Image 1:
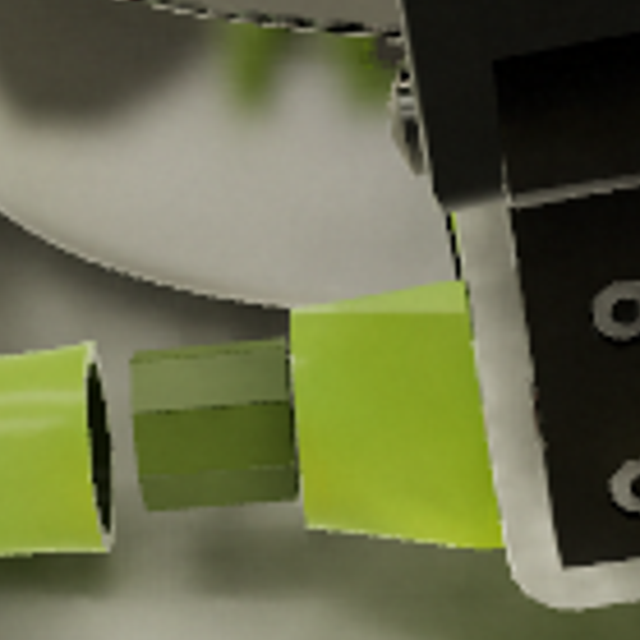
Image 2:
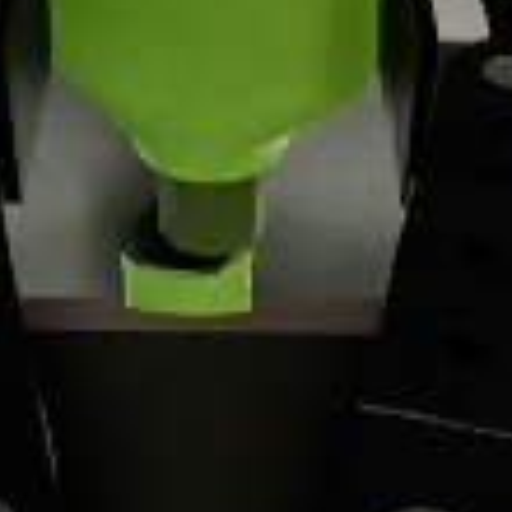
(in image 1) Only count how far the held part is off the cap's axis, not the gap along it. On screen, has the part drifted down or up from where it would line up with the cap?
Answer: Up

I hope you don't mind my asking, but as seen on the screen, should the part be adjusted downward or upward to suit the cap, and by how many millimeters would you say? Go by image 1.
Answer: Downward, 1.1 mm

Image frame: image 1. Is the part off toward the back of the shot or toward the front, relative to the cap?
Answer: Toward the front
